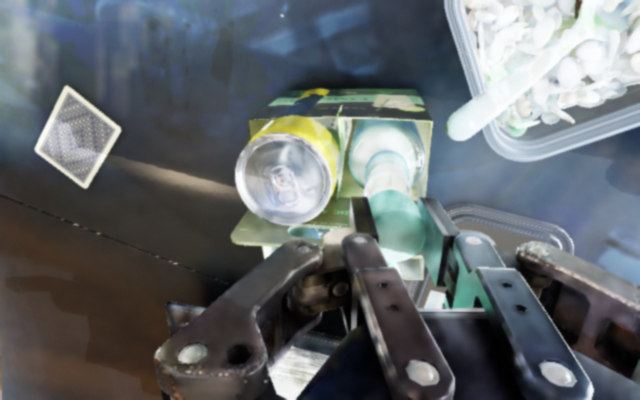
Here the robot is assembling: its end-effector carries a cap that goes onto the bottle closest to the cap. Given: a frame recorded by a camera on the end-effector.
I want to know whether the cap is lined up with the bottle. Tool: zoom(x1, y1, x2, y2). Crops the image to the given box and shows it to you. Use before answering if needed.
zoom(320, 160, 420, 260)
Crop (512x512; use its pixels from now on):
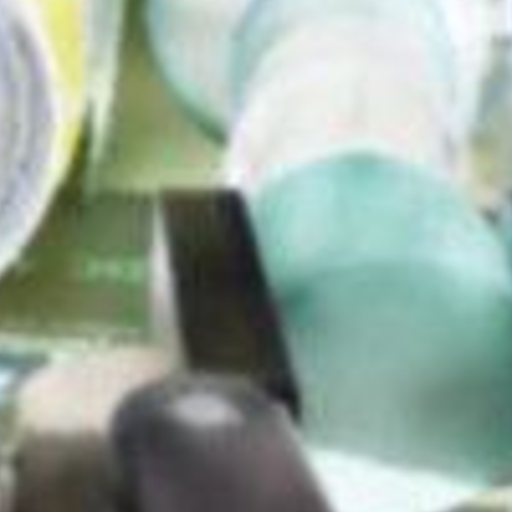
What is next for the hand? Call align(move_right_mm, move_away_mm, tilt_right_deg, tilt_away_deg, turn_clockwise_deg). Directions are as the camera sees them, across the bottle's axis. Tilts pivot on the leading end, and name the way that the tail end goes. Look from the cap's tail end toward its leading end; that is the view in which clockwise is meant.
align(0.0, 0.3, -8, -1, 0)
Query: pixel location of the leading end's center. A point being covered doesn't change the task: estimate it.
(350, 279)
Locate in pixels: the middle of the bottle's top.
(348, 231)
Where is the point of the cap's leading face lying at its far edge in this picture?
(354, 400)
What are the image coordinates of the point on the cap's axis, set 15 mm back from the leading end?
(379, 361)
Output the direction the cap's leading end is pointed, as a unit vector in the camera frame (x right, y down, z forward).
[0.00, -0.42, 0.91]
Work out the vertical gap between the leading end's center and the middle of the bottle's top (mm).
10.6
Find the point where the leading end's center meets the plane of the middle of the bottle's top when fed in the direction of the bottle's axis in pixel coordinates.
(348, 228)
